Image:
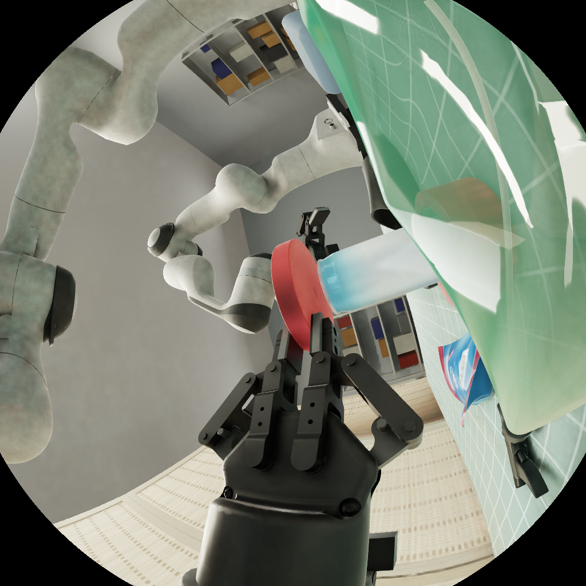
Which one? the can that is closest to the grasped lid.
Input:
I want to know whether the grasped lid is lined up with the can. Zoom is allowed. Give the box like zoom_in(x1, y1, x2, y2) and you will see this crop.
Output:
zoom_in(210, 220, 380, 390)
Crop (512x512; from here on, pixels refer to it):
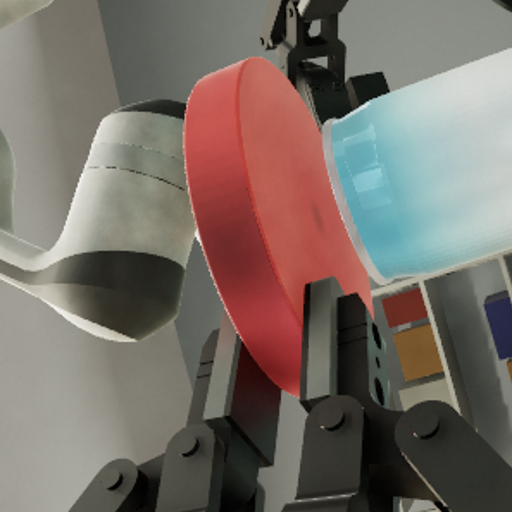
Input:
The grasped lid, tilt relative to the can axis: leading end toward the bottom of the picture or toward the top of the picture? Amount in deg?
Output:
1.0° down
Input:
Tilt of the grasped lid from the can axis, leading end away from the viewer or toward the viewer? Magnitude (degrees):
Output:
0.5° away
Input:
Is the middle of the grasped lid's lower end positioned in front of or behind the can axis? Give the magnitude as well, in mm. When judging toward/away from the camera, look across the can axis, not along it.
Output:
Can't tell exactly from this view: probably between 10 mm in front and 1 mm behind. I'd look again from closer, or from another side.
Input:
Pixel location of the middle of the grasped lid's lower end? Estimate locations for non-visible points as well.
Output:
(317, 217)
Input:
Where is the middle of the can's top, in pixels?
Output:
(356, 202)
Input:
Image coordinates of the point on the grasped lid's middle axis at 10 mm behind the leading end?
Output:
(285, 228)
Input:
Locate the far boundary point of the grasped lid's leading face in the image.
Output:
(350, 206)
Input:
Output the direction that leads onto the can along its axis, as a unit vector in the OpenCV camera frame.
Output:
[0.88, -0.31, -0.35]
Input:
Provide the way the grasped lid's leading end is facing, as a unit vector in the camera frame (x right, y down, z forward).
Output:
[0.89, -0.30, -0.34]
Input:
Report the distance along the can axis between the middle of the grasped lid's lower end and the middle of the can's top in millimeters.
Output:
11 mm
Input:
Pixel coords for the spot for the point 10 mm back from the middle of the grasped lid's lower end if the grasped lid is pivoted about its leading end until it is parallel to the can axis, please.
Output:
(285, 228)
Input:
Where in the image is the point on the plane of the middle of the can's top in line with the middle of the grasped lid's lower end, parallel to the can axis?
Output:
(353, 205)
